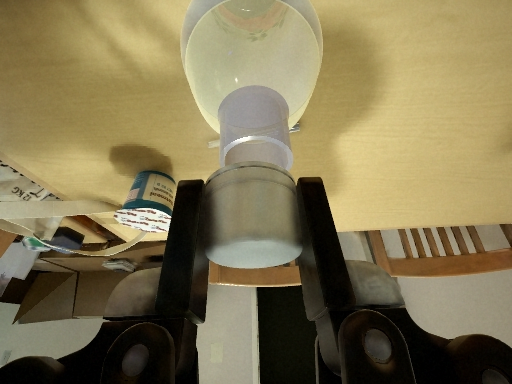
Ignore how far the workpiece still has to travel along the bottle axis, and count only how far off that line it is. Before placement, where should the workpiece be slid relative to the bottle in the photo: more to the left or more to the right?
It should be slid more to the right.
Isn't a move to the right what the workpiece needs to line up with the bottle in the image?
Yes
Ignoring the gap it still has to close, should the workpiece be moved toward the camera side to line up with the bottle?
Yes
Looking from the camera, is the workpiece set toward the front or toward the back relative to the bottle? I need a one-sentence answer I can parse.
It is set toward the back.
